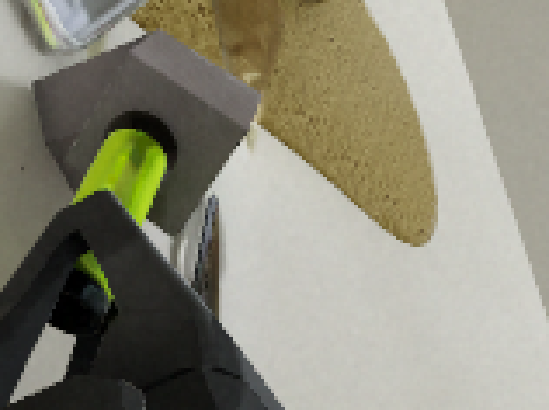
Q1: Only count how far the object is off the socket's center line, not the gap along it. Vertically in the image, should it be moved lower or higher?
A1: Lower
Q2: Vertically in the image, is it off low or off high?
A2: High
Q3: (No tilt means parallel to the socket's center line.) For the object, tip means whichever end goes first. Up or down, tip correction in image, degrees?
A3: Down 25°
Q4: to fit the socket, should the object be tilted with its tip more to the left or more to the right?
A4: left
